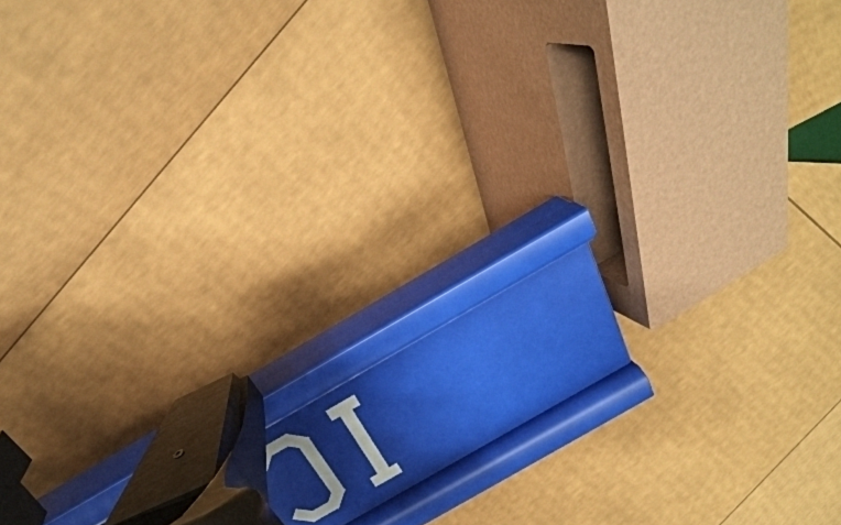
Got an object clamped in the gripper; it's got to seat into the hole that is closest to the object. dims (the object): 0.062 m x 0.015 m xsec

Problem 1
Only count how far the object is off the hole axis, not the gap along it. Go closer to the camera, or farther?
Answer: Closer.

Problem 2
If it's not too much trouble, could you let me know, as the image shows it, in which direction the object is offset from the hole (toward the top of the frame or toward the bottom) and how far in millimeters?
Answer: Toward the bottom of the frame, 30.2 mm

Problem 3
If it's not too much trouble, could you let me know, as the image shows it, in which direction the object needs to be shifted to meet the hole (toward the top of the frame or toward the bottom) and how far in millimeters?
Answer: Toward the top of the frame, 30.2 mm

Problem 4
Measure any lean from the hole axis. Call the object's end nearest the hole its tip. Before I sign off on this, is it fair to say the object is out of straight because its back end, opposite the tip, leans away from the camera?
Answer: Yes

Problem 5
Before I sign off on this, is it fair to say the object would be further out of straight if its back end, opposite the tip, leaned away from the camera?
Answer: Yes
